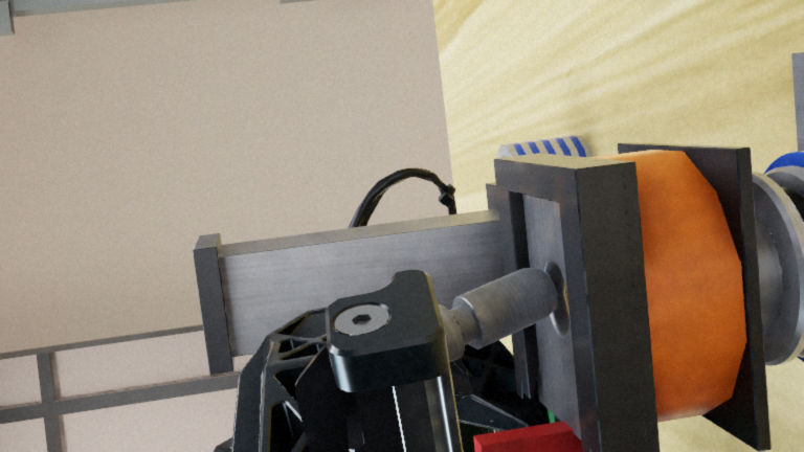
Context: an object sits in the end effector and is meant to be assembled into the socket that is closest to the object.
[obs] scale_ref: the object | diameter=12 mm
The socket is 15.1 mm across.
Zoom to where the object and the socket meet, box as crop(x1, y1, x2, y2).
crop(410, 210, 620, 420)
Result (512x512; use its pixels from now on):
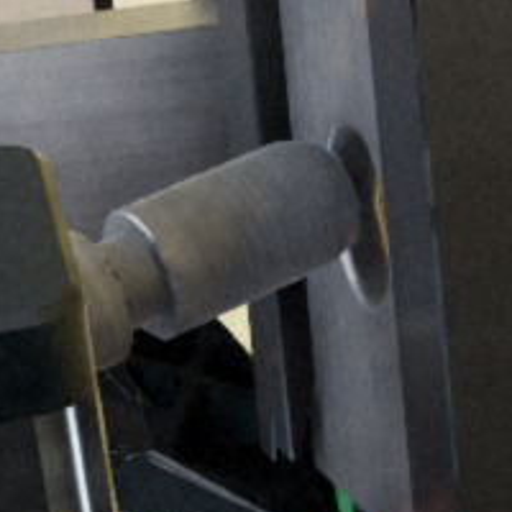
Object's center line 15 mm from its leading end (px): [189, 253]
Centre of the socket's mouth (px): [356, 215]
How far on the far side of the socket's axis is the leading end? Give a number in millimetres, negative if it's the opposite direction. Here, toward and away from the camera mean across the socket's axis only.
0.3
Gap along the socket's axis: 2.3 mm
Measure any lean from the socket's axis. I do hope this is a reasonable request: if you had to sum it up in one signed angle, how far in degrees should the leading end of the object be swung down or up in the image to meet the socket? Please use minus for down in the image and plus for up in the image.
-14°
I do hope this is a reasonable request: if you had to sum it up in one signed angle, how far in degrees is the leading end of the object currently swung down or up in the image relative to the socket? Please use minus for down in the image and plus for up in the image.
+14°
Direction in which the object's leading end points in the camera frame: [0.86, -0.33, 0.39]
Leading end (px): [327, 192]
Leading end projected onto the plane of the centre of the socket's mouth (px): [351, 189]
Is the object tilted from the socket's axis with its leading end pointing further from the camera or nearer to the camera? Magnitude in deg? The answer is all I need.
Further, 14°
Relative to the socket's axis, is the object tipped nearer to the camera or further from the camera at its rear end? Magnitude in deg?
Nearer, 14°
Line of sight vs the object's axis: 61°
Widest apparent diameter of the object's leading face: 123 px
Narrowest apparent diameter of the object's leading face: 60 px
